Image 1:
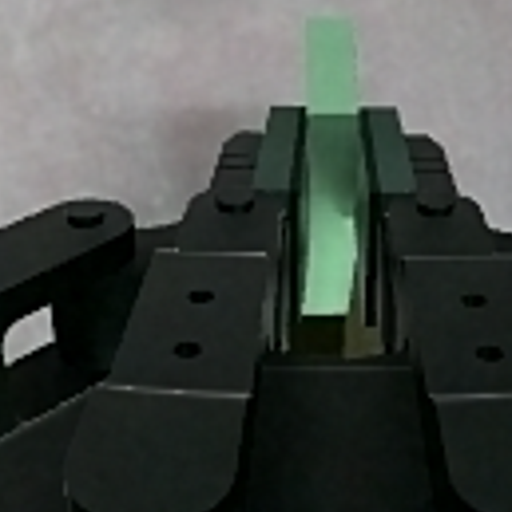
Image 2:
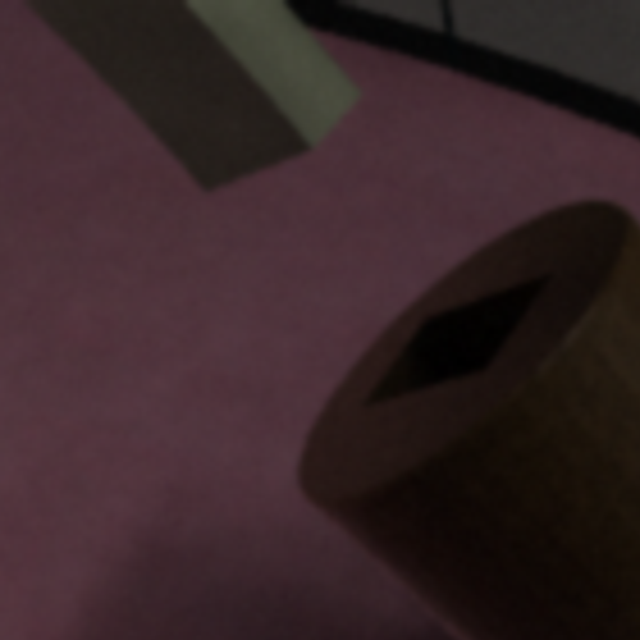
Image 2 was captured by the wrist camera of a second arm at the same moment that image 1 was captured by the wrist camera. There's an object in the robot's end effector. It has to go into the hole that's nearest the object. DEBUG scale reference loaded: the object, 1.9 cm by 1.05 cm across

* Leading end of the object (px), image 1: [323, 275]
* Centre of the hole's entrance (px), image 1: [315, 330]
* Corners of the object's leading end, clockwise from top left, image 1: [300, 238], [343, 237], [347, 313], [301, 314]
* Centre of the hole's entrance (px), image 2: [453, 341]
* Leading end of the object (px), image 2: [281, 143]
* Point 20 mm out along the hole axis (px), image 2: [324, 218]
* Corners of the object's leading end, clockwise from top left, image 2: [254, 138], [363, 93], [313, 149], [206, 192]
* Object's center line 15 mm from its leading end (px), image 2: [183, 42]
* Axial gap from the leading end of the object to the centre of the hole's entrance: 29.2 mm
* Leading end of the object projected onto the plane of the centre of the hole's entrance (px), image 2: [474, 326]
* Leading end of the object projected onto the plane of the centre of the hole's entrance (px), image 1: [322, 339]
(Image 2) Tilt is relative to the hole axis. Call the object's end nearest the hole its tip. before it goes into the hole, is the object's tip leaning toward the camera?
no
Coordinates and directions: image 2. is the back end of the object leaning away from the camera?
no
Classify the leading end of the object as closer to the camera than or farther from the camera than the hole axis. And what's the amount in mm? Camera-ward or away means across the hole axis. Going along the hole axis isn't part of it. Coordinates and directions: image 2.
Closer, 1.2 mm
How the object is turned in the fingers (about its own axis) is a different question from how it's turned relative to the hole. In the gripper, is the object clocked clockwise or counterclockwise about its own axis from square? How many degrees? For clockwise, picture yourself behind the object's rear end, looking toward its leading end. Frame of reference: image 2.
Counterclockwise, 2°
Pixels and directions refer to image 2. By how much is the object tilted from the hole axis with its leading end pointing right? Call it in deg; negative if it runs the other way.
-5
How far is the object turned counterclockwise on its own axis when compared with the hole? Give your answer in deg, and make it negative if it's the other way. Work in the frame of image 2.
1
